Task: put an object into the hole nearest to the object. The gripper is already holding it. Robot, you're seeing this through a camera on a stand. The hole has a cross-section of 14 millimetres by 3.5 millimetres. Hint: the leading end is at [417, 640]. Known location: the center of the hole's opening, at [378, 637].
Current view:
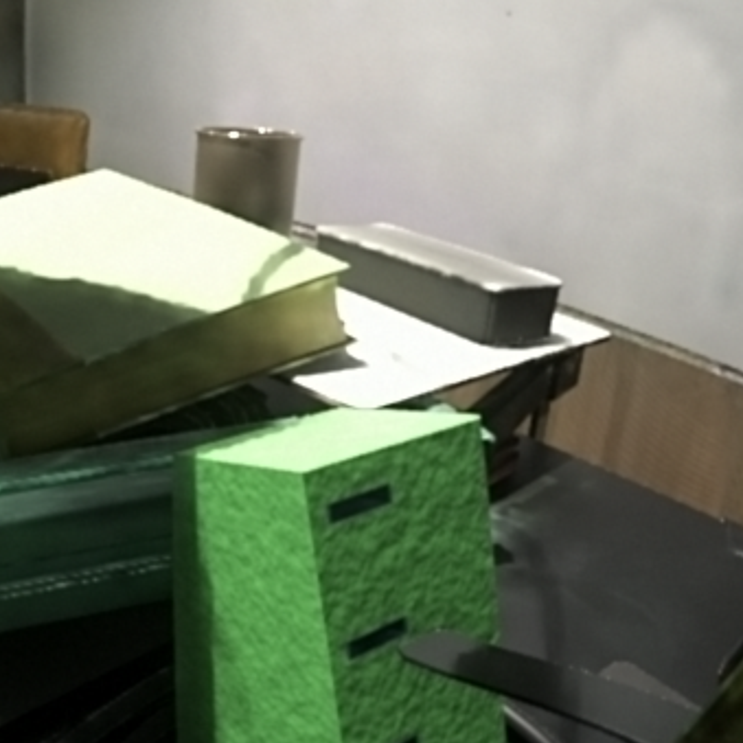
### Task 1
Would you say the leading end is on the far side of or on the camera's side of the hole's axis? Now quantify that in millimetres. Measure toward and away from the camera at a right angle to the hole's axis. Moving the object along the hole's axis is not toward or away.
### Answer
3.8 mm to the camera's side

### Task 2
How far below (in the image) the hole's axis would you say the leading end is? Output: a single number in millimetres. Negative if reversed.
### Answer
-1.9

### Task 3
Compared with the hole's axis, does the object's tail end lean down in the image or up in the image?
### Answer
Down

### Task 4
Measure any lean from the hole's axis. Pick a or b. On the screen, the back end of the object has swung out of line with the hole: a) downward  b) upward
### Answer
a

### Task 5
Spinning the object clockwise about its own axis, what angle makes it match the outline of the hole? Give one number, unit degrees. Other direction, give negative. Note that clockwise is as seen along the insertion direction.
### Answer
-2

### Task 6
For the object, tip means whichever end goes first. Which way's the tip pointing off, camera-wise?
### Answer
Toward the camera.

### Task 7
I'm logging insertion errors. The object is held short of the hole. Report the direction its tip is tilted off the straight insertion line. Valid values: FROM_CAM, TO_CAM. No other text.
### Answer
TO_CAM

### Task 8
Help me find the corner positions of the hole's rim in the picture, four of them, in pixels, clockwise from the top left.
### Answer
[348, 642], [403, 617], [405, 633], [351, 659]

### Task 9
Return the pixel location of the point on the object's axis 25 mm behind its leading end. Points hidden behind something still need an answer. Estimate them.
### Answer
[528, 684]

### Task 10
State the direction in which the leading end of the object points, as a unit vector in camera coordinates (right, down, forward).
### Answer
[-0.58, -0.18, 0.79]

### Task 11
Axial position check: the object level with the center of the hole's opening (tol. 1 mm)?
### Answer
No

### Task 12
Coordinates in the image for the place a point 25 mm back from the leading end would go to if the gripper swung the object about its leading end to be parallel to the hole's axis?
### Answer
[528, 676]

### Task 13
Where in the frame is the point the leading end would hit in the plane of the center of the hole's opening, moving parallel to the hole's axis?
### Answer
[367, 624]

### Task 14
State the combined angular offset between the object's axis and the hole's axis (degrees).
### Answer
3
